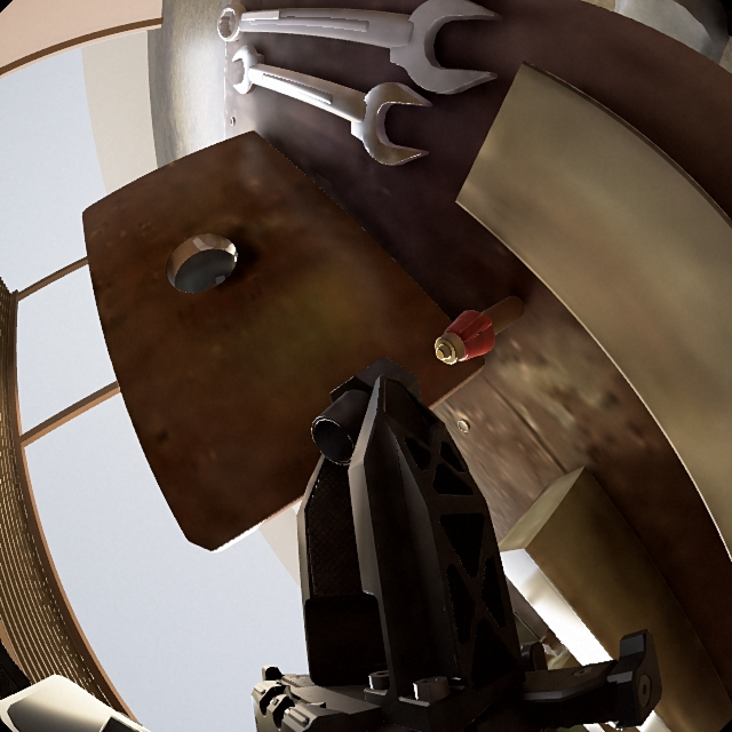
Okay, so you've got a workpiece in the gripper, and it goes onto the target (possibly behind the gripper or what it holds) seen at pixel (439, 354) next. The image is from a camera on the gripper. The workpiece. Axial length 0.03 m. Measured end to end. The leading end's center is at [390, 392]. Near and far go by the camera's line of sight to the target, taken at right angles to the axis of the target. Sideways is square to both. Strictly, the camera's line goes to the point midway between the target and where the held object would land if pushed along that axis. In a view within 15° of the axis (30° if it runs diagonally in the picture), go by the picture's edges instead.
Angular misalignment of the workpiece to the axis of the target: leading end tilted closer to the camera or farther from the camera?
Farther
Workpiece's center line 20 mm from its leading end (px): [354, 423]
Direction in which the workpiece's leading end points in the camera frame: [0.55, -0.37, 0.75]
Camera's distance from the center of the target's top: 12.5 cm
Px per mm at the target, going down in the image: 2.8
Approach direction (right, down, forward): [0.77, -0.43, 0.47]
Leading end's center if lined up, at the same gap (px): [387, 387]
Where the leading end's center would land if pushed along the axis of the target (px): [442, 359]
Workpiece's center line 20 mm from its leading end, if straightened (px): [339, 424]
